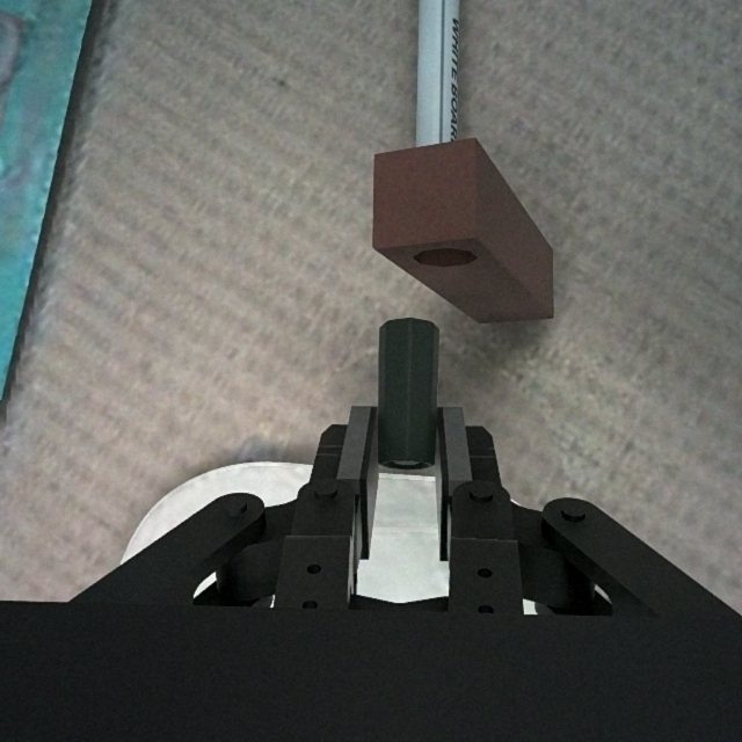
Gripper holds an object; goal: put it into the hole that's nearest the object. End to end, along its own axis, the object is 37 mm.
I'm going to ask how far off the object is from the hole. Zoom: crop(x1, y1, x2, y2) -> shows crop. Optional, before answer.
crop(260, 190, 560, 490)
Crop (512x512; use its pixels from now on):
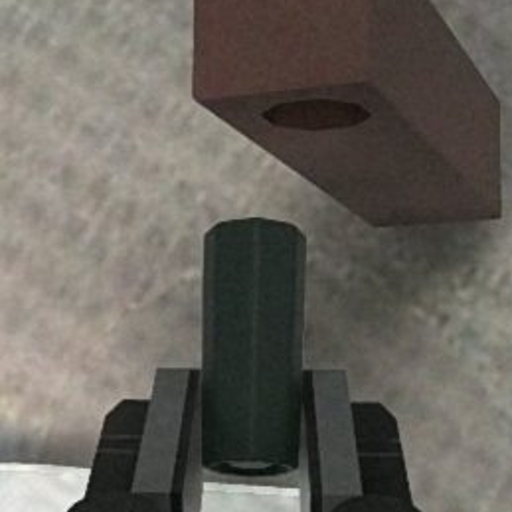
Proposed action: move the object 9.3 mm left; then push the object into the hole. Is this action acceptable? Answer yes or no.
No. That move goes the wrong way. Tilt the object's rear end 9.2° away from the camera, pivoting on its leading end. Move the object 9.3 mm right. Then guide it straight in.
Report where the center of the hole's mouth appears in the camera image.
(316, 115)
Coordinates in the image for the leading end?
(255, 235)
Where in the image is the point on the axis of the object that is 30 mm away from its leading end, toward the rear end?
(251, 425)
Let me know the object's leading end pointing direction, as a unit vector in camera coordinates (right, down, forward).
[0.03, -0.95, 0.30]
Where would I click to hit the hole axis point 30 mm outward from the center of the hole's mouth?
(315, 304)
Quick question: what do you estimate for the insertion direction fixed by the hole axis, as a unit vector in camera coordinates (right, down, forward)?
[0.02, -0.99, 0.15]
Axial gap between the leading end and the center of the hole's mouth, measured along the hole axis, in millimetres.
19.3 mm
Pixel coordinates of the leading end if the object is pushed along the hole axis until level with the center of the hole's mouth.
(256, 114)
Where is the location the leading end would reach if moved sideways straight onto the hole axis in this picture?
(315, 236)
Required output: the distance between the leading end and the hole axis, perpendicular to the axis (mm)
9.3 mm
